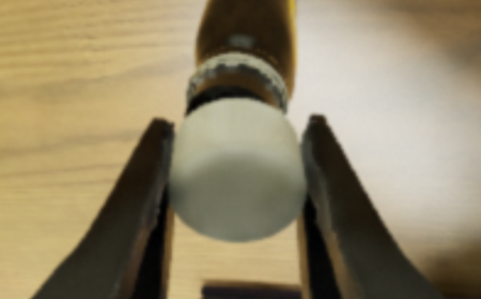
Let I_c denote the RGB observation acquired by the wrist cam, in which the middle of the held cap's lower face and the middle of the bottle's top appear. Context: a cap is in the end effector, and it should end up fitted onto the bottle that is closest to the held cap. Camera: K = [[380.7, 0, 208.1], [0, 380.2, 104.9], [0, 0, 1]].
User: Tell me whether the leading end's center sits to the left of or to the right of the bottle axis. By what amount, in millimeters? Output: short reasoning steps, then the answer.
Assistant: Leading end at (235, 150), bottle at (229, 127)
Gap along the axis ≈ 8.6 mm
Pushed straight on, it lands at (240, 129)
Its miss has a component of 11.3 px right
Scale that way ≈ 3.89 px/mm
Offset = 11.3 / 3.89 = 2.9 mm
Final answer: 2.9 mm right
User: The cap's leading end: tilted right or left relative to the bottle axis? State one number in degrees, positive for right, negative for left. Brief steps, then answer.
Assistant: Leading end at (235, 150)
10 mm back along its center line: (236, 179)
If it were straight, that would be at (229, 178)
The difference has a component of 6.7 px right
At about 4.64 px/mm, that's 6.7 / 4.64 = 1.4 mm
Its rear end leans asin(1.4 / 10) = 8° that way, so its leading end points left
Final answer: -8
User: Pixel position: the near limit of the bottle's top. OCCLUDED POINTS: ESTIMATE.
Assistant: (238, 87)
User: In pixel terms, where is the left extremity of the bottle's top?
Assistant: (183, 116)
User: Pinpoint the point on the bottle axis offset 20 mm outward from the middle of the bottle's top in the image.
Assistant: (215, 180)
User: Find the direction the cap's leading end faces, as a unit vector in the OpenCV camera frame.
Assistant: [0.05, -0.54, 0.84]
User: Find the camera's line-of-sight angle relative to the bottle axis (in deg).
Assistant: 36
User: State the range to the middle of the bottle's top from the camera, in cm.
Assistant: 9.9 cm
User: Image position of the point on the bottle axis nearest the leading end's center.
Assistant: (223, 147)
